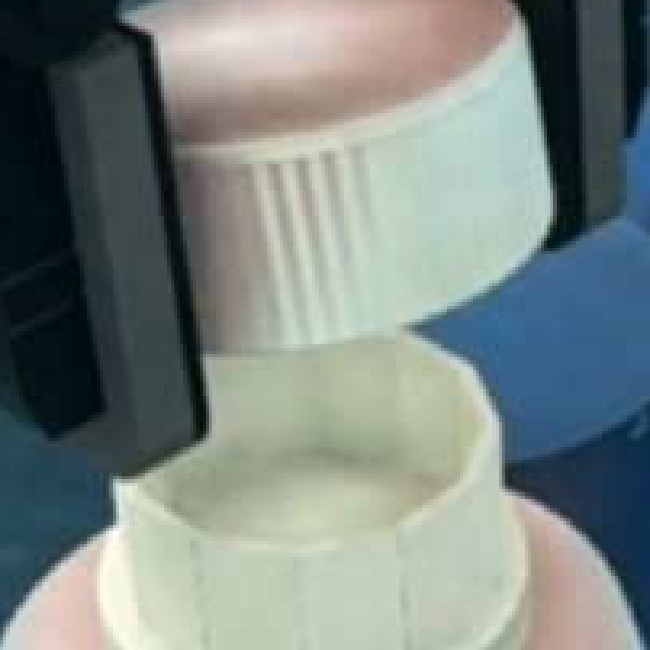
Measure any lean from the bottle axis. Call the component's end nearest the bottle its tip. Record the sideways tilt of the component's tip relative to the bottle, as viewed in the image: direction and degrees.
Right, 6°

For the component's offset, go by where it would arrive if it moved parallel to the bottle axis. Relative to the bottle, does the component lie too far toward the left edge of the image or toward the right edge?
It lies too far toward the right edge.

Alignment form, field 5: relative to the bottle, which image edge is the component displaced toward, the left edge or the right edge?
Right edge

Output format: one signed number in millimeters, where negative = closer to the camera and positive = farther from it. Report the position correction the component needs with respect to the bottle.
2.0

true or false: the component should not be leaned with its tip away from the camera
false

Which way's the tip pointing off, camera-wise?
Toward the camera.
